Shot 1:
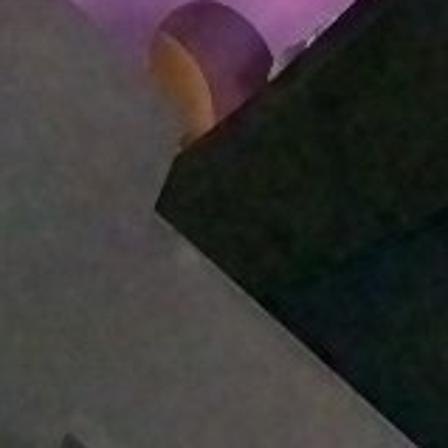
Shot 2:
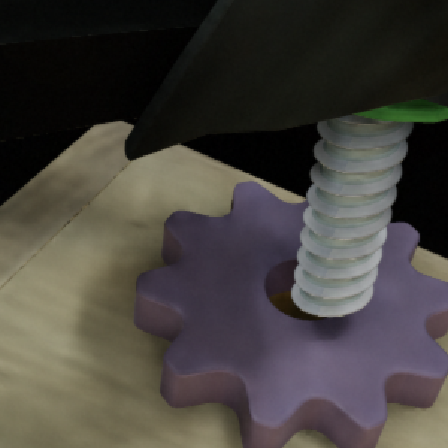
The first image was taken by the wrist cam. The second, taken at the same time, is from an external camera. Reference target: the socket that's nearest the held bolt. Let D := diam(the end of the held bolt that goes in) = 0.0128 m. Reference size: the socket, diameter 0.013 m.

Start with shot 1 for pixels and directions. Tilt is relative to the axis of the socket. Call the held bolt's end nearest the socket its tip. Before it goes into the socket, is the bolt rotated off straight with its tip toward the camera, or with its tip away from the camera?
It's rotated with its tip away from the camera.
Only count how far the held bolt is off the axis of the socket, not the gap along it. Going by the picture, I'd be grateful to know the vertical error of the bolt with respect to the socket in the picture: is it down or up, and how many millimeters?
Down, 4.5 mm
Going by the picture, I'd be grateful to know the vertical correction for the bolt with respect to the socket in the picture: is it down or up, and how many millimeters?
Up, 4.5 mm
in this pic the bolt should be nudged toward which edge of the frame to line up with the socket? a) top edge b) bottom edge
a
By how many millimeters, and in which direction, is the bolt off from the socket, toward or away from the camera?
4.8 mm away from the camera
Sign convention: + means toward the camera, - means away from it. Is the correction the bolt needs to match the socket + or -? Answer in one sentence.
The correction is +.
